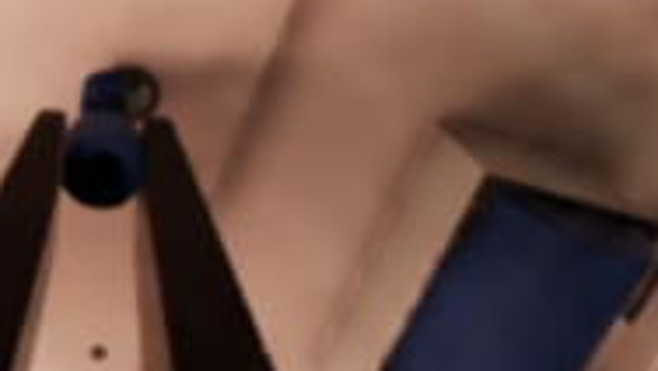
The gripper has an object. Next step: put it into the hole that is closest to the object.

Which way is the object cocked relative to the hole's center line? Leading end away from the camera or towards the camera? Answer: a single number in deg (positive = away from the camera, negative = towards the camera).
0
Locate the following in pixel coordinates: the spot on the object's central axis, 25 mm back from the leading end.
(102, 164)
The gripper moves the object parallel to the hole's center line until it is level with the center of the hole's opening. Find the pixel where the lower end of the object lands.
(103, 83)
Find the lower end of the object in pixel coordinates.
(103, 90)
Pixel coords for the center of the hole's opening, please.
(127, 95)
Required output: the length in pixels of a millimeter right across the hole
5.2
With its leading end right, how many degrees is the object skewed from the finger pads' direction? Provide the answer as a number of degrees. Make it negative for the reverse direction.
-1
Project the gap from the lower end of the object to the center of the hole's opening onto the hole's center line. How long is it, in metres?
0.0027 m
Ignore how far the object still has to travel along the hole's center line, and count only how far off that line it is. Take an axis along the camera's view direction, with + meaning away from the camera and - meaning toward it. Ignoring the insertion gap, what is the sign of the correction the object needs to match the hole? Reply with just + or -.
+
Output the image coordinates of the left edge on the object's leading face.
(81, 90)
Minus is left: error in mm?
-4.6 mm
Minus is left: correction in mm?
4.6 mm
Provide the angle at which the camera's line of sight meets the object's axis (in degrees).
26 deg
